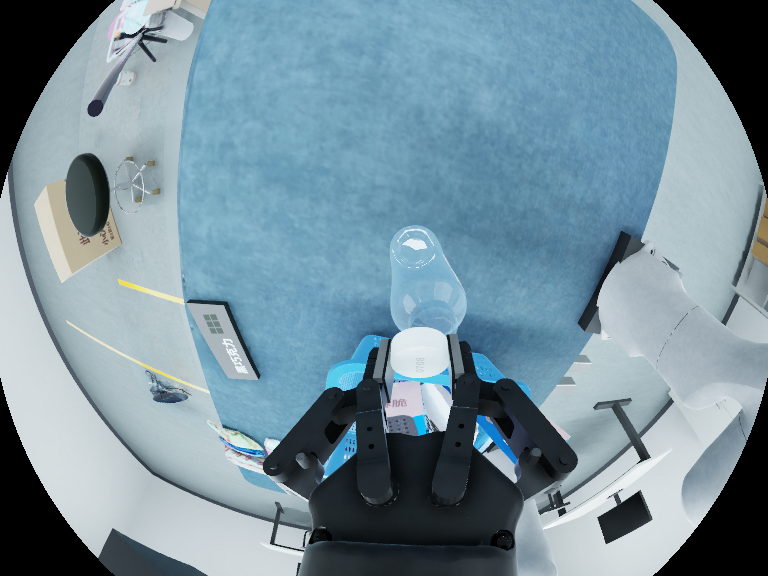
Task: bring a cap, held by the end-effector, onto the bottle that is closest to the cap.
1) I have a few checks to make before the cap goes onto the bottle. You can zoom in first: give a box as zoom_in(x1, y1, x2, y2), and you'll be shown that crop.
zoom_in(340, 280, 480, 420)
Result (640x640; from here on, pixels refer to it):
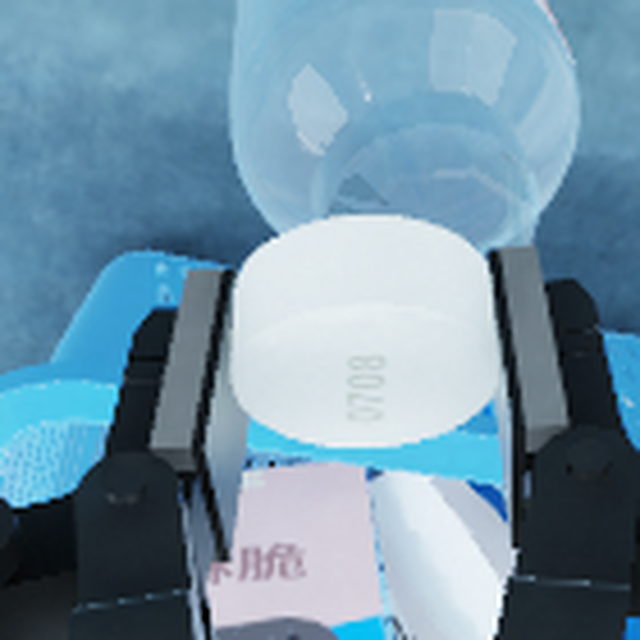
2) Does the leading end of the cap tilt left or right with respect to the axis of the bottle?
right
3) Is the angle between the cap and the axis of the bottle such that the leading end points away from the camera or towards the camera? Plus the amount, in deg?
towards, 15°
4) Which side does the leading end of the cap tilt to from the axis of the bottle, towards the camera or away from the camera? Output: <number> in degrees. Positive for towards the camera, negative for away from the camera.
15
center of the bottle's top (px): (436, 251)
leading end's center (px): (363, 288)
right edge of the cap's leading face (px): (491, 274)
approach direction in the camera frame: [0.01, -0.47, 0.88]
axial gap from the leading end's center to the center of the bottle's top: 7.4 mm
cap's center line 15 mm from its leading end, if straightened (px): (373, 361)
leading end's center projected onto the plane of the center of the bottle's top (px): (359, 255)
